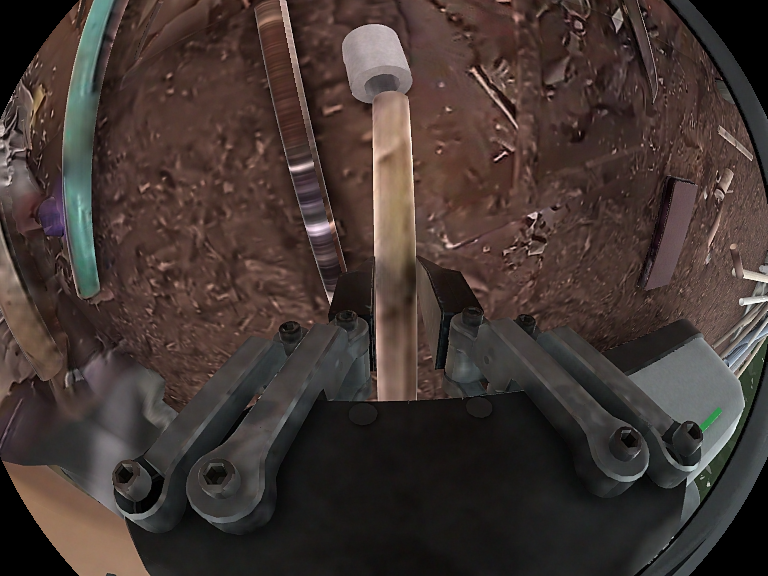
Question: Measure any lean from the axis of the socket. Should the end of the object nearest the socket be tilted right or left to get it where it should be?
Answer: left
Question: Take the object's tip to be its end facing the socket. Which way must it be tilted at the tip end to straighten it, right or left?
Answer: left
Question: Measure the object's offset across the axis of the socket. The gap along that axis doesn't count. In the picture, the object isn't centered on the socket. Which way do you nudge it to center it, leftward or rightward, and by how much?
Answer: Leftward, 2 mm
